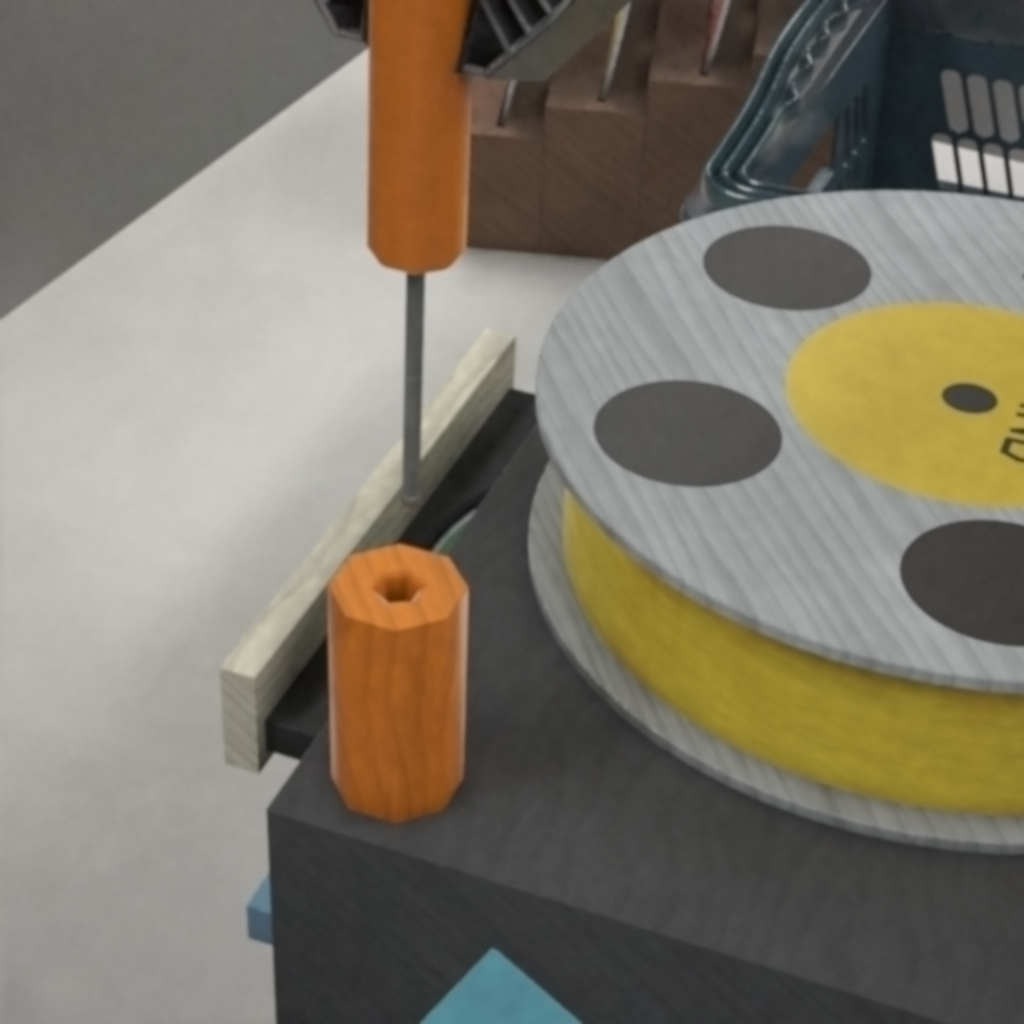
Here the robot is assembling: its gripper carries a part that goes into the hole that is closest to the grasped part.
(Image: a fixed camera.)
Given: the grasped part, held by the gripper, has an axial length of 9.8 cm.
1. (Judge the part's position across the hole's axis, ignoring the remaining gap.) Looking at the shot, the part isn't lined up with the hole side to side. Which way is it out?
Right
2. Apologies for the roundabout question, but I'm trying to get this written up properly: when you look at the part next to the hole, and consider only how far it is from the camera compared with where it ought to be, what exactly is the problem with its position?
It's too far from the camera
